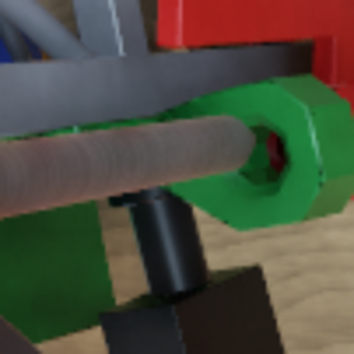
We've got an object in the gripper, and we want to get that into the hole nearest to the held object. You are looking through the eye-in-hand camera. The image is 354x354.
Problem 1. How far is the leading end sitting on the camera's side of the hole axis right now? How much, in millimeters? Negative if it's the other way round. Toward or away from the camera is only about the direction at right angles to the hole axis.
+1.6

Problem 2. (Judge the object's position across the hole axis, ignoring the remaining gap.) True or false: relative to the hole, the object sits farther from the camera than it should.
False

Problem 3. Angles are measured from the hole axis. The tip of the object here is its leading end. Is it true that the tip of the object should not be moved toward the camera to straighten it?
No

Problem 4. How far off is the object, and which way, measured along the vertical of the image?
1.9 mm toward the top

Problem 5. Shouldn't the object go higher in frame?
No

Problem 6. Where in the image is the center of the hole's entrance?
(253, 156)

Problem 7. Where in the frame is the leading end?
(246, 139)

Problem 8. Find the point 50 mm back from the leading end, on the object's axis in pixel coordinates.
(25, 176)

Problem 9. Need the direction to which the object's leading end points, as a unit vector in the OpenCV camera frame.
[0.52, 0.05, 0.85]

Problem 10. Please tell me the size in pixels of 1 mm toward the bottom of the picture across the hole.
9.1

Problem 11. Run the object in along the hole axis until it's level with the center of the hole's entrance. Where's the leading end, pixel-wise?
(262, 137)
